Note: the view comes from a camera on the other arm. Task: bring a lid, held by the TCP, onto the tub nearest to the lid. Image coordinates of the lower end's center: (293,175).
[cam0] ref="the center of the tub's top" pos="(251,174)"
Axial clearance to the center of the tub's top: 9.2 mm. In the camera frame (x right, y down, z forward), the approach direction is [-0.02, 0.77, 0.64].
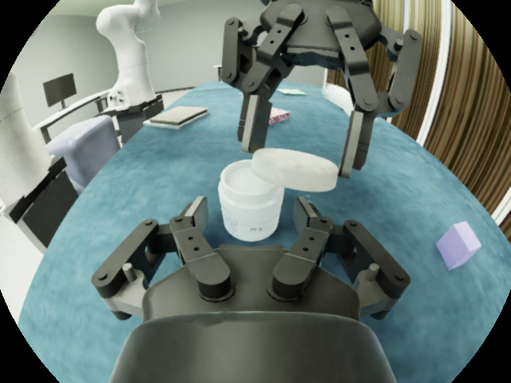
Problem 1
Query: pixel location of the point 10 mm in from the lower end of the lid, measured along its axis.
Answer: (296,160)
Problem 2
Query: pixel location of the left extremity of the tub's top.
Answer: (221,172)
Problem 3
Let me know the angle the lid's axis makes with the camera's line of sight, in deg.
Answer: 75 degrees
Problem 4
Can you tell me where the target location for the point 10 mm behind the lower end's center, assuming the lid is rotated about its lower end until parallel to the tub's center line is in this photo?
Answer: (295,161)
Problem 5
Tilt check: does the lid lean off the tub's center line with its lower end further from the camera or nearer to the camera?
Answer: nearer
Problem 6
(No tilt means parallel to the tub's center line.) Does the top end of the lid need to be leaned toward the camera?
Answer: Yes
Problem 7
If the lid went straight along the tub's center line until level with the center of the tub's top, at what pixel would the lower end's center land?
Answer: (291,186)
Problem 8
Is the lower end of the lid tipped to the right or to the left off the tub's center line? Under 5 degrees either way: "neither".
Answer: neither
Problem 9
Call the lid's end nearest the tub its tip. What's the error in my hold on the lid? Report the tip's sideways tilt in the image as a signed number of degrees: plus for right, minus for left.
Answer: -4°
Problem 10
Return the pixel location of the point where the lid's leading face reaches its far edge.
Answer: (289,165)
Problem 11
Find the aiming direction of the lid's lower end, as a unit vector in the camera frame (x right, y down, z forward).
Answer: [-0.12, 0.92, 0.37]
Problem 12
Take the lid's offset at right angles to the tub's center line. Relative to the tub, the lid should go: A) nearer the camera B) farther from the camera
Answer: B
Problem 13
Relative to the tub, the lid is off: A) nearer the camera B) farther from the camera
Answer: A
